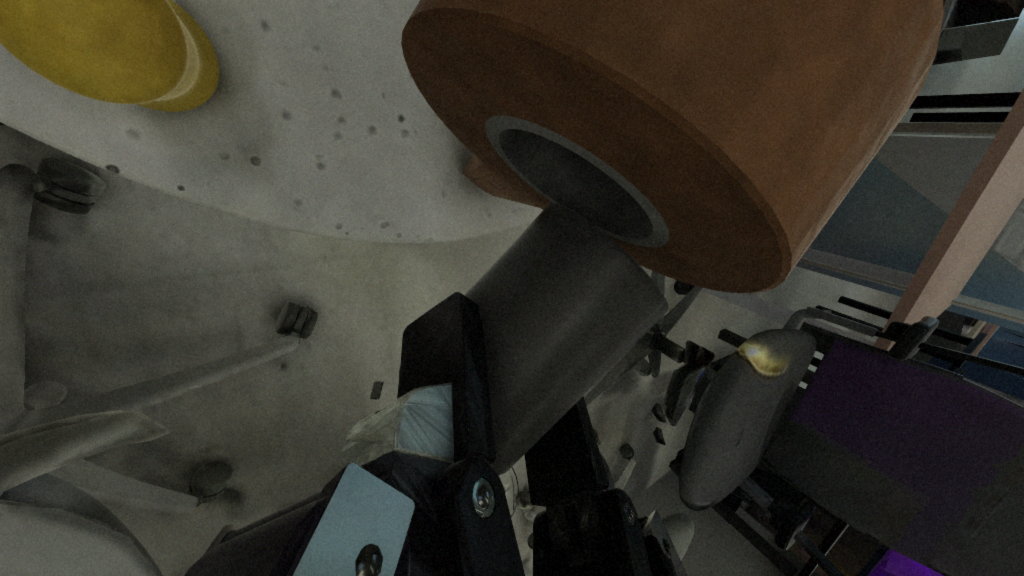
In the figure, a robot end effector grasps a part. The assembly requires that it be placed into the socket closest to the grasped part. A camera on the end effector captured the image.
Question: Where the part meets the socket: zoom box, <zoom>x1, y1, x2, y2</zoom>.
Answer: <zoom>480, 60, 870, 450</zoom>
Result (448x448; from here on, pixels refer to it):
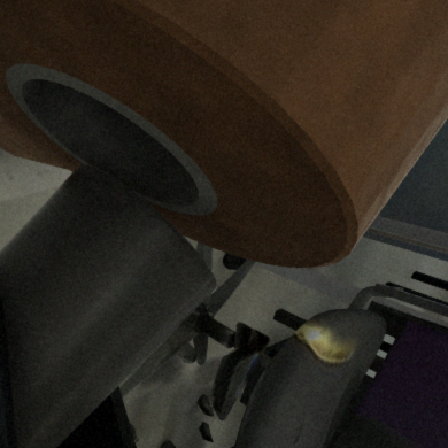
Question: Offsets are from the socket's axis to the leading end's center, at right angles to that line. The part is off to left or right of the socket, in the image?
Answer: Right
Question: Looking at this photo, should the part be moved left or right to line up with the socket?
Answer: It should be moved left.
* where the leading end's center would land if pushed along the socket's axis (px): (162, 199)
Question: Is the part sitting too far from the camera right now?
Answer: Yes
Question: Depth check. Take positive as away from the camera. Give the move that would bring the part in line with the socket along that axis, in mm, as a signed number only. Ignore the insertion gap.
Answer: -11
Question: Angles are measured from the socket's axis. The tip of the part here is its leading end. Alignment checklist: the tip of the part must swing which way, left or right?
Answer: left
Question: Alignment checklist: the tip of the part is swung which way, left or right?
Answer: right
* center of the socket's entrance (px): (106, 149)
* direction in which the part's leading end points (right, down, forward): [0.69, -0.72, -0.08]
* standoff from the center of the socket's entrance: 8 mm
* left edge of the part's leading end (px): (80, 166)
